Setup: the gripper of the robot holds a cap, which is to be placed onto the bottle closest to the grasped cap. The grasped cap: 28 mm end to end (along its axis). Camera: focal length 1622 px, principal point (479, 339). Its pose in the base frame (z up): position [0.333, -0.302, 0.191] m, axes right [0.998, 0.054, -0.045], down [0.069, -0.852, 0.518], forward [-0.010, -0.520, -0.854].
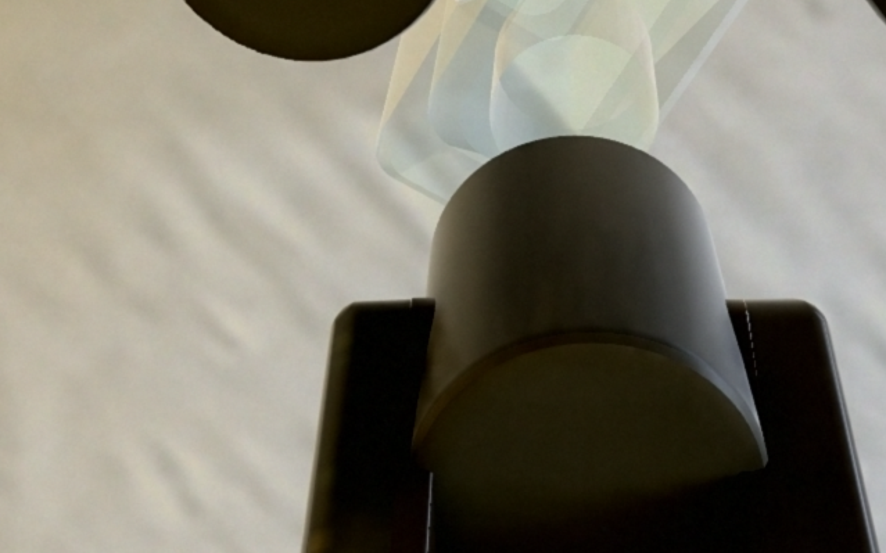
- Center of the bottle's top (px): (574, 115)
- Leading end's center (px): (571, 268)
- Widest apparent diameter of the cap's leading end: 285 px
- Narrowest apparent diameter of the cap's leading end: 254 px
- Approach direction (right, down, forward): [0.04, -0.52, 0.85]
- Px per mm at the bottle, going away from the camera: 12.6
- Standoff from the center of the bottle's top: 15 mm
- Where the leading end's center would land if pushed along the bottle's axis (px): (570, 174)

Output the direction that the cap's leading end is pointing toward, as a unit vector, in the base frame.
[-0.02, -0.05, -1.00]

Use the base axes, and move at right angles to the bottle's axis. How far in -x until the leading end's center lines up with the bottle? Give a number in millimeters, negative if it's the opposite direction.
0

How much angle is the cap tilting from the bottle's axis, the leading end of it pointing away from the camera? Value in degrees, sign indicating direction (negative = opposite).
2

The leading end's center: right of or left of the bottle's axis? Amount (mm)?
0 mm

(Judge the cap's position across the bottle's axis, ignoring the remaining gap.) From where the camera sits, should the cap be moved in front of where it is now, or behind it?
in front

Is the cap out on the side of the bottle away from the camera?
Yes

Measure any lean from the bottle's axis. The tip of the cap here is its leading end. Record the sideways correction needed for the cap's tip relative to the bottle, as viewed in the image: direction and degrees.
Right, 2°

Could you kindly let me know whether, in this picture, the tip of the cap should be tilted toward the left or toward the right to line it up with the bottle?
The tip should be tilted toward the right.
